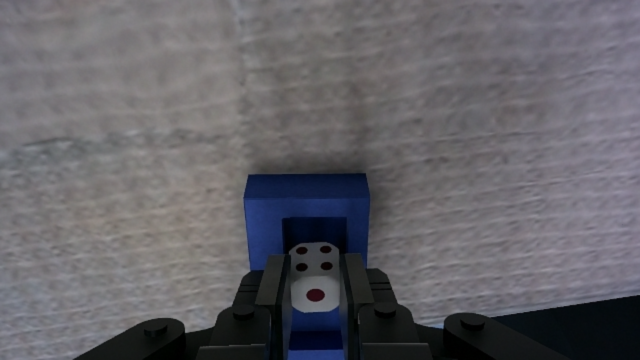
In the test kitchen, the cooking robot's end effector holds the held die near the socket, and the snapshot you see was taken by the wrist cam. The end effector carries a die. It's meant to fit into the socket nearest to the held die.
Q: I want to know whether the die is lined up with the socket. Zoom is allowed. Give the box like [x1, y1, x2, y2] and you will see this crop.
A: [230, 190, 380, 340]
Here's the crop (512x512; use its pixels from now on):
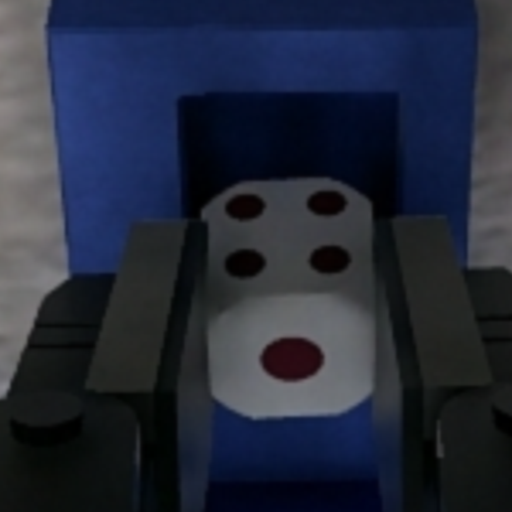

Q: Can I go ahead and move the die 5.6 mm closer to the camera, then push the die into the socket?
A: No. Tilt the die's tail end 3 degrees closer to the camera, pivoting on its leading end. Then make that move, and slide it straight in.

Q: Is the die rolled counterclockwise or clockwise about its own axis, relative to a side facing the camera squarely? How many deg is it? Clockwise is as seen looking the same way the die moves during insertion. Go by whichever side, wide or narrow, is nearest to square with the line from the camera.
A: Counterclockwise, 2 degrees

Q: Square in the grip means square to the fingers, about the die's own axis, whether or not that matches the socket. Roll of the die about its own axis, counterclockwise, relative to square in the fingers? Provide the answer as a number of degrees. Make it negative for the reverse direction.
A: 2

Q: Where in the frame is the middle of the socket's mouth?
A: (292,185)

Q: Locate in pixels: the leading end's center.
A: (289,238)

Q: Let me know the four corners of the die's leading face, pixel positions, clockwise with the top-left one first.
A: (201,180), (368,172), (372,293), (213,301)

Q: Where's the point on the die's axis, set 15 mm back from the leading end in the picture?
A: (291,350)

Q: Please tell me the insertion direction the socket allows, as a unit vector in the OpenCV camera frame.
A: [-0.02, -0.50, 0.87]

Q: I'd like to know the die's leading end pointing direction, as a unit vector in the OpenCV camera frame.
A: [-0.03, -0.55, 0.83]

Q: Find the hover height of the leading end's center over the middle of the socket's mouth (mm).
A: 1.2 mm

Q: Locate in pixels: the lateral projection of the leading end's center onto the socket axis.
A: (292,192)

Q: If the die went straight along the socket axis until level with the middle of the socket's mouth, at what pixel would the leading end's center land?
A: (289,230)

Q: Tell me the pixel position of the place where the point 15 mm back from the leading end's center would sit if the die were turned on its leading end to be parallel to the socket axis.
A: (290,343)
